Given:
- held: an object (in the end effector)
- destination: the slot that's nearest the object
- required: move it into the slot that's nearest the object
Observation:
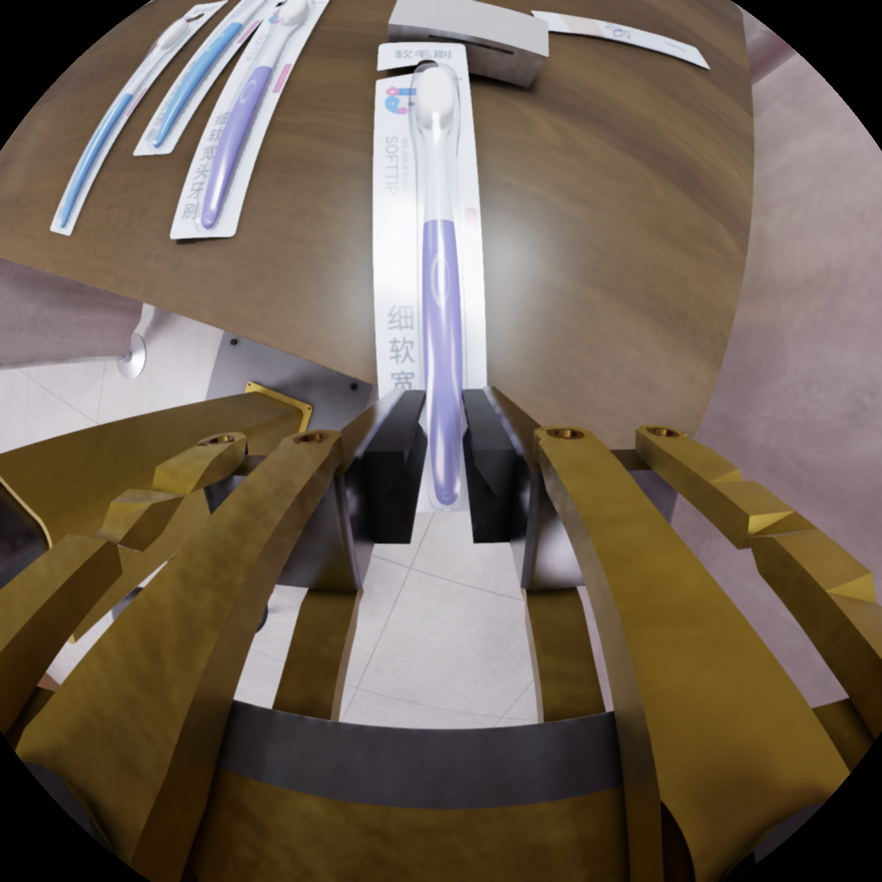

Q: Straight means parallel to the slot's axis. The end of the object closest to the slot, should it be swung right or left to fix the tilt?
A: It should be swung right.
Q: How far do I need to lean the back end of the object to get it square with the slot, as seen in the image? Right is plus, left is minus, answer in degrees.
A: -9.0°
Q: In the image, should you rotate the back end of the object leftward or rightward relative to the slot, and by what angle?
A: Leftward, 9.0°
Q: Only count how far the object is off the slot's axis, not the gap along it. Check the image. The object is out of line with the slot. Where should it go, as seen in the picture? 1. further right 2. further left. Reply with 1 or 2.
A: 1
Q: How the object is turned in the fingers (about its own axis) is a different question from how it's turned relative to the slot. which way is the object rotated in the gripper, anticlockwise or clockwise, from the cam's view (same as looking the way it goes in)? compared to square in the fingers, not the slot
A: clockwise
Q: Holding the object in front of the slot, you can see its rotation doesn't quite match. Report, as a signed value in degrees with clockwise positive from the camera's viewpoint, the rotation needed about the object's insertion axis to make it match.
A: +4.5 degrees
